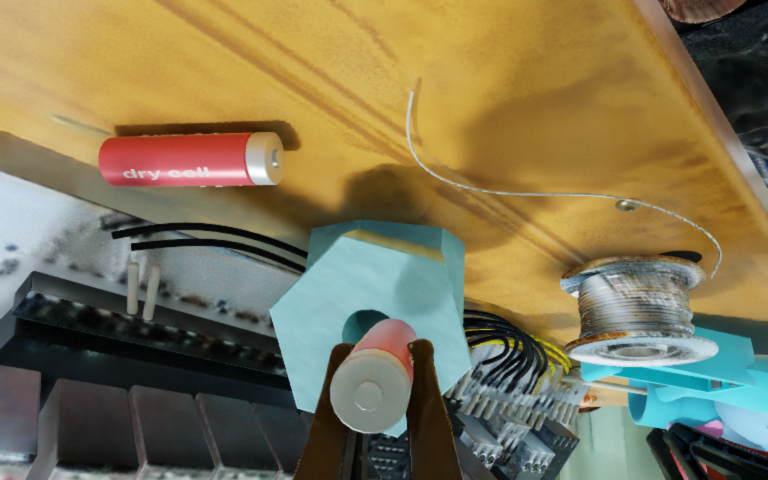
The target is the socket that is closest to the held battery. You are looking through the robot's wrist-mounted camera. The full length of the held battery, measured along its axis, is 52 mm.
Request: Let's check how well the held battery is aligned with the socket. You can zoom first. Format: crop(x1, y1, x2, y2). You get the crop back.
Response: crop(270, 270, 450, 450)
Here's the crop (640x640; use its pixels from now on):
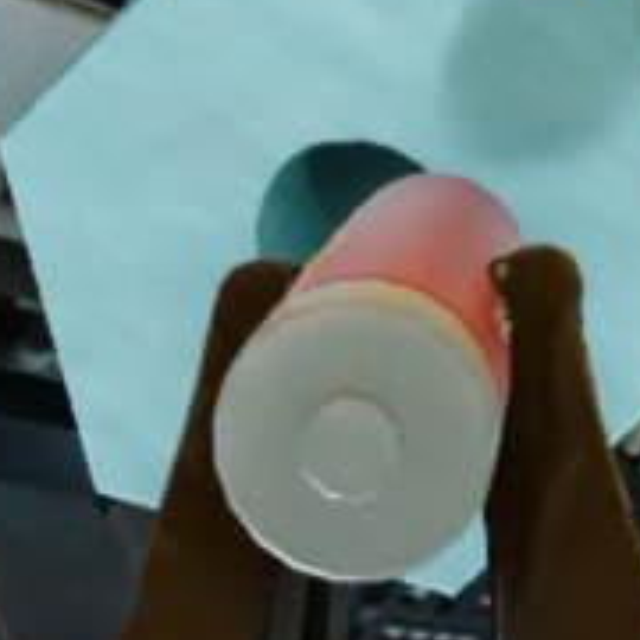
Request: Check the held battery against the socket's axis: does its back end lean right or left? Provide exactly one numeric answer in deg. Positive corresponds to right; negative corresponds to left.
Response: -1
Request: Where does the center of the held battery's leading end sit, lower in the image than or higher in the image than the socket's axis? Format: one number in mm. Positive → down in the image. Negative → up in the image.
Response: +0.5
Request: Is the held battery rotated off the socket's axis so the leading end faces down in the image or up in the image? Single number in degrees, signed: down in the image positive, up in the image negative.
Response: +5
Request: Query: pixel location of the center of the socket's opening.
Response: (354, 238)
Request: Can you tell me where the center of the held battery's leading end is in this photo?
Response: (436, 264)
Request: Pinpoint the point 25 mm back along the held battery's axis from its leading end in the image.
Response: (403, 333)
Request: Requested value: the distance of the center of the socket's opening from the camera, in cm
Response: 15.2 cm
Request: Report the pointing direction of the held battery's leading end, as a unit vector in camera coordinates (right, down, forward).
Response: [0.10, 0.02, 0.99]
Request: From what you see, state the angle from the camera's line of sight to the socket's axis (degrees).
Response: 15
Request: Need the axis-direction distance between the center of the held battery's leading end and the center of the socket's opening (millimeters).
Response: 5.5
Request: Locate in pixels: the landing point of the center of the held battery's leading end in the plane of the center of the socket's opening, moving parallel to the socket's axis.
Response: (440, 246)
